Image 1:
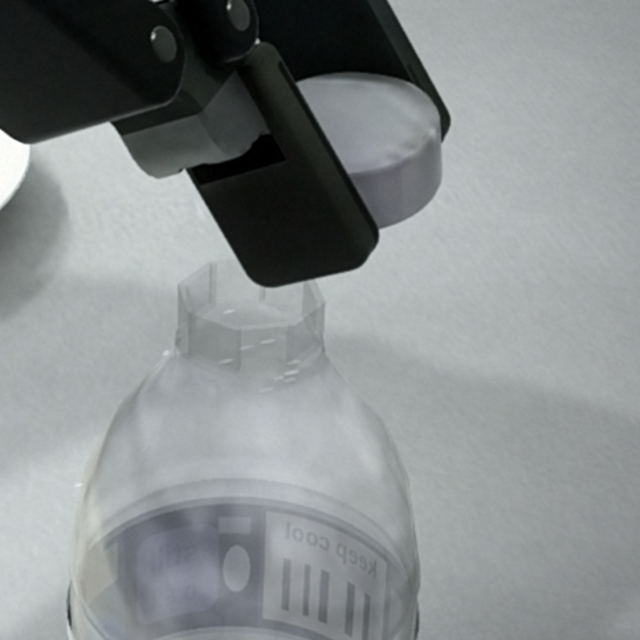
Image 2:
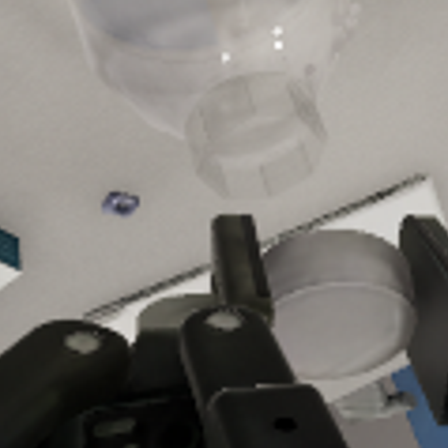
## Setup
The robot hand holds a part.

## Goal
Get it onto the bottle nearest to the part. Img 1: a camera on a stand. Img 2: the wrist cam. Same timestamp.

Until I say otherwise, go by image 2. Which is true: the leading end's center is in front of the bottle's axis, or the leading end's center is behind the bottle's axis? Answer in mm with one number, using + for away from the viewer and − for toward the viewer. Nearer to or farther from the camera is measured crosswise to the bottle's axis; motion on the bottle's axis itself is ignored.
+15
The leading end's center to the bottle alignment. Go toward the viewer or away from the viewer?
Toward
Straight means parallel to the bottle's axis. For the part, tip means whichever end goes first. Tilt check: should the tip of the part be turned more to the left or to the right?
left
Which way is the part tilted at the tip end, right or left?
Right
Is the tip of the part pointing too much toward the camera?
No
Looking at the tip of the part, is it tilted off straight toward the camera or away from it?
Away
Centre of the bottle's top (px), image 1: (250, 292)
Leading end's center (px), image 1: (348, 182)
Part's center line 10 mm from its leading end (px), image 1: (344, 129)
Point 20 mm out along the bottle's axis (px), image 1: (253, 183)
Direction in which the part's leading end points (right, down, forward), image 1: [0.14, 0.82, 0.56]
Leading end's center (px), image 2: (326, 281)
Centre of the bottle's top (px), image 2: (262, 157)
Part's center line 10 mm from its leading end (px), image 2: (332, 326)
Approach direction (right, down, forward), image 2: [-0.17, -0.69, 0.71]
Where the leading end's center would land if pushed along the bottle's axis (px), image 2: (299, 198)
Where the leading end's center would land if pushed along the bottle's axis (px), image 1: (343, 287)
